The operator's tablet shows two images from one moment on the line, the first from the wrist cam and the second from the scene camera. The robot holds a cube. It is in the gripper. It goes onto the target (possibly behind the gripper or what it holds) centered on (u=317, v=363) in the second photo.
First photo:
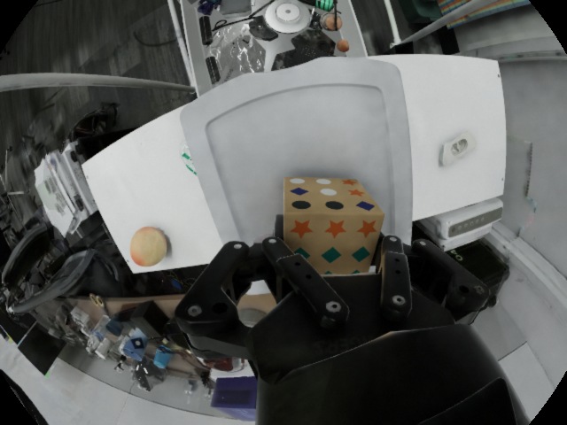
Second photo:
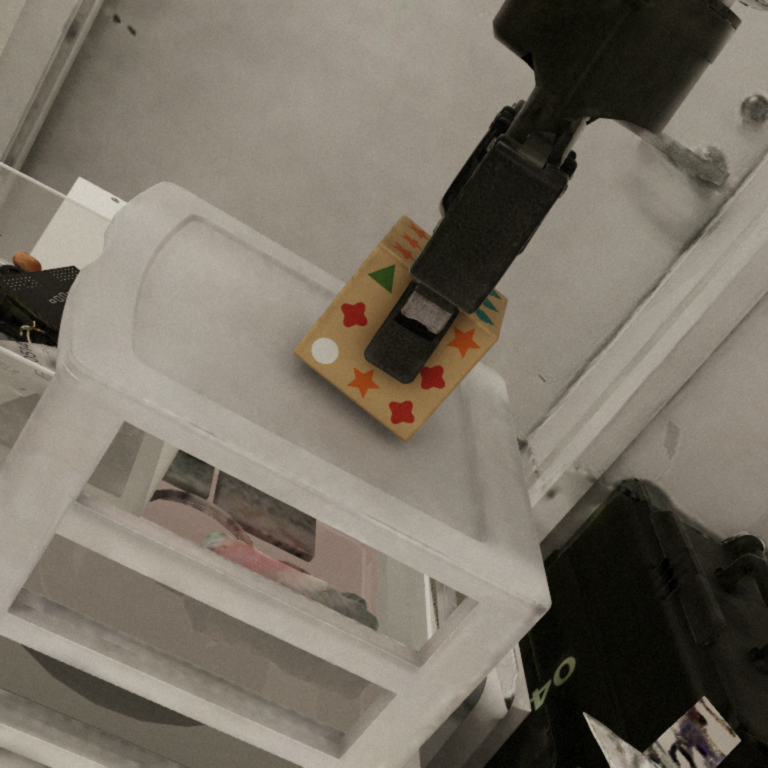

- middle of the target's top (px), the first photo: (311,187)
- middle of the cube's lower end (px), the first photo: (318,210)
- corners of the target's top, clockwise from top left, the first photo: (202,115), (378,77), (393,249), (255,274)
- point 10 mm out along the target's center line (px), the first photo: (311,191)
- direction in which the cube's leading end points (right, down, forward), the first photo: [0.00, -0.48, 0.88]
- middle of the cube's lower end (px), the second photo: (362,375)
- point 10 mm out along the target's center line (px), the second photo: (330,345)
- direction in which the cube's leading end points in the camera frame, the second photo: [-0.60, 0.71, 0.36]
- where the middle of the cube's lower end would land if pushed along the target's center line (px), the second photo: (357,382)
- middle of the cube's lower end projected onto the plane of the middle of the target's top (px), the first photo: (318,208)
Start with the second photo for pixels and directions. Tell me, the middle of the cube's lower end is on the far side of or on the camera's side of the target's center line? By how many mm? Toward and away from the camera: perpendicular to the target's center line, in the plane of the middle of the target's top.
7.3 mm to the far side
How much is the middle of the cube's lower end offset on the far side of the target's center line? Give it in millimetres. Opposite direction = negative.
+7.3
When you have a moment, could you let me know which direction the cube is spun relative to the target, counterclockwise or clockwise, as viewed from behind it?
Clockwise
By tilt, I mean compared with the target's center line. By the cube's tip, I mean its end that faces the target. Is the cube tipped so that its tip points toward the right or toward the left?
Its tip points toward the left.
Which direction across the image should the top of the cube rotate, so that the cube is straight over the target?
Left
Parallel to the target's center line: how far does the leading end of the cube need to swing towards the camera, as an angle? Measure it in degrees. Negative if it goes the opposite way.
-3
